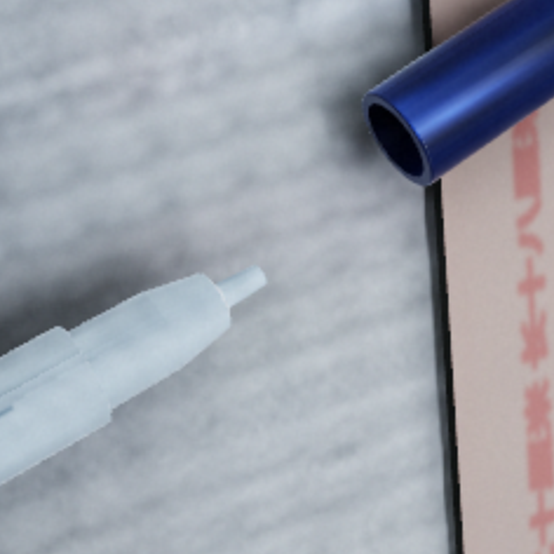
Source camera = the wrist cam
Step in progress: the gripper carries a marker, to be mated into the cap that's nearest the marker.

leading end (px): (260, 274)
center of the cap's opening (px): (395, 140)
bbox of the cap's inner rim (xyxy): [368, 103, 423, 177]
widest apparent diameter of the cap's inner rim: 87 px
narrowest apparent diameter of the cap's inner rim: 30 px
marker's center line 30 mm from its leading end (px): (59, 387)
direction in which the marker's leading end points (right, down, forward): [0.86, -0.47, 0.21]
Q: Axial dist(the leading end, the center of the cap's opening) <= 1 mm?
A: no
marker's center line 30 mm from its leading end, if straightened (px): (68, 405)
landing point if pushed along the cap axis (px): (420, 164)
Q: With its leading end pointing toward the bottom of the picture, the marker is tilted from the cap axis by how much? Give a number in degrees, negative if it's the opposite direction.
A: 5
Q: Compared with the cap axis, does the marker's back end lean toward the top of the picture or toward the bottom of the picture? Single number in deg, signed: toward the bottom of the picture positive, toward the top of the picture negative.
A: -5
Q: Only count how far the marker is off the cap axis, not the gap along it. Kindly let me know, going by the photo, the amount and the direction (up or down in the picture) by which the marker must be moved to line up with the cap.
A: Up, 4.5 mm
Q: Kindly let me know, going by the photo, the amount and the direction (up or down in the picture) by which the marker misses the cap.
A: Down, 4.5 mm
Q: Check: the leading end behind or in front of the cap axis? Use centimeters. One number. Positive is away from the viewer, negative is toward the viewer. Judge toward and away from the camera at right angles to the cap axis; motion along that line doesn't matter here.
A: -0.25
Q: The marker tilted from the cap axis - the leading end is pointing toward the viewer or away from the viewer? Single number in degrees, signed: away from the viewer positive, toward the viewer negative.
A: 4
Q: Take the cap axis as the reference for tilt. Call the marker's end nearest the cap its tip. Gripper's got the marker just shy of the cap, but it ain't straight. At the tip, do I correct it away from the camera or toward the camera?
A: Toward
